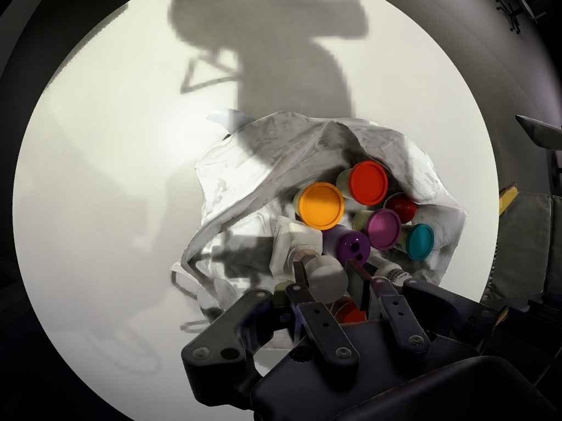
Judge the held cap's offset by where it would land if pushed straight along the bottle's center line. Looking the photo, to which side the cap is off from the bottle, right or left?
Right
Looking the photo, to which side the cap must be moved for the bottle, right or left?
Left
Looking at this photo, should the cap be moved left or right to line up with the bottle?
It should be moved left.
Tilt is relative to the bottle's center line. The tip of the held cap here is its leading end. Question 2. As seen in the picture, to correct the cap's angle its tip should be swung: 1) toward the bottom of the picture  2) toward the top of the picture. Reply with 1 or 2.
1
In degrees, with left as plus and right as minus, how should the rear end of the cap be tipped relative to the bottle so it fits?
-9.7°
